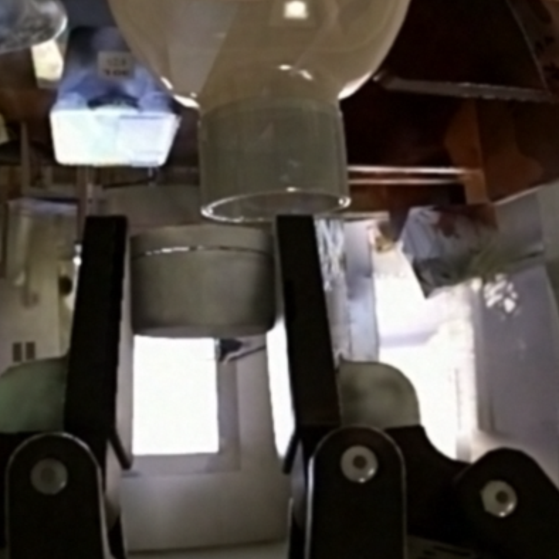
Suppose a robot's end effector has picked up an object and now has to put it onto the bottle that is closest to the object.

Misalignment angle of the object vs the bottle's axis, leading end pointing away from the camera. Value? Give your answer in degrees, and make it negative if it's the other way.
5
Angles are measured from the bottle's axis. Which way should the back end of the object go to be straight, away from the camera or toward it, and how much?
Away from the camera, 5 degrees.
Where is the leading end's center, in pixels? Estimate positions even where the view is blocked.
(200, 244)
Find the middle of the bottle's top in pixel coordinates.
(275, 208)
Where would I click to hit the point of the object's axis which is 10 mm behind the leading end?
(201, 302)
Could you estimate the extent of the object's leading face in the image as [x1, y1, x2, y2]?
[122, 223, 277, 260]
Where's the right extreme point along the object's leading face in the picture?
(277, 241)
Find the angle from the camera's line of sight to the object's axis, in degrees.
76
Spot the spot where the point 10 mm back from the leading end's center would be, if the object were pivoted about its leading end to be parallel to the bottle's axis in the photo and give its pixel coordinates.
(202, 302)
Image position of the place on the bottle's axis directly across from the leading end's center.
(277, 241)
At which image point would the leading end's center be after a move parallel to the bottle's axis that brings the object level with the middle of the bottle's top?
(198, 210)
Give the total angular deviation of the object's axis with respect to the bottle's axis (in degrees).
5
